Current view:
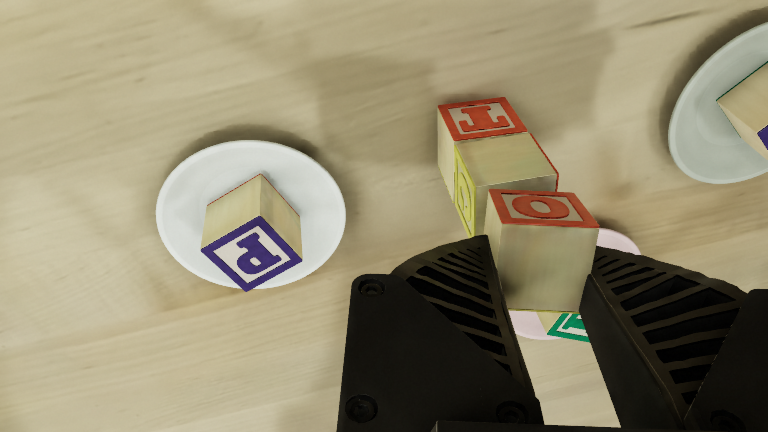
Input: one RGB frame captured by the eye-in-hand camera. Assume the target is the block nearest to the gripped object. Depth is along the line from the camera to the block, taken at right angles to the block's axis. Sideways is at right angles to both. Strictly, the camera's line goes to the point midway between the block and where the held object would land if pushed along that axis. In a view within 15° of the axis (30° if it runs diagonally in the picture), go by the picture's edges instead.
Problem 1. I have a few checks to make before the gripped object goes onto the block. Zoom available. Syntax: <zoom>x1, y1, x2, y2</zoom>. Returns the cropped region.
<zoom>420, 120, 650, 350</zoom>
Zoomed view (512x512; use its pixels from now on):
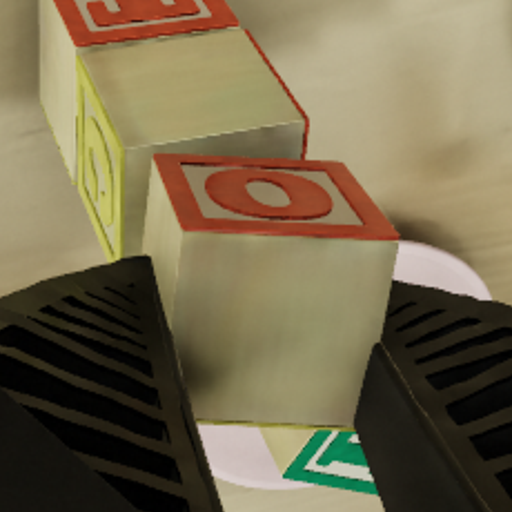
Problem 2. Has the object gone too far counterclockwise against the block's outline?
No
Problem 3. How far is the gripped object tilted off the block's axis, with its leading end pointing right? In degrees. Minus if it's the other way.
1
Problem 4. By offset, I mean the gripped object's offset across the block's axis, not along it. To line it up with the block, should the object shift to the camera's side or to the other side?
the camera's side
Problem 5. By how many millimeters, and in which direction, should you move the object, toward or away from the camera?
2.0 mm toward the camera
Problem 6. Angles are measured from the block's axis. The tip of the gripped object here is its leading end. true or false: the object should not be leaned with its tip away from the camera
true
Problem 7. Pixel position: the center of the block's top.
(212,208)
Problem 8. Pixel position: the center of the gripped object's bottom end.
(234,246)
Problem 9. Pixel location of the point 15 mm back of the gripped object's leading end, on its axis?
(254,288)
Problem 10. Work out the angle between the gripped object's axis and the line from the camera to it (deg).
26 degrees
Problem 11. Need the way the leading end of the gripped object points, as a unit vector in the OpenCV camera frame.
[0.03, -0.38, 0.92]
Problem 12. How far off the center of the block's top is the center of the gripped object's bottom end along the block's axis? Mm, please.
8.1 mm
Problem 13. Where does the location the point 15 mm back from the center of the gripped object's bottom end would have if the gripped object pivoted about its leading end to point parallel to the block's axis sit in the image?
(268,310)
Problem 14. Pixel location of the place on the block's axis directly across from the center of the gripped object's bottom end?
(228,239)
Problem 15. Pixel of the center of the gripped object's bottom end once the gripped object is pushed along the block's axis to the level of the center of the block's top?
(218,215)
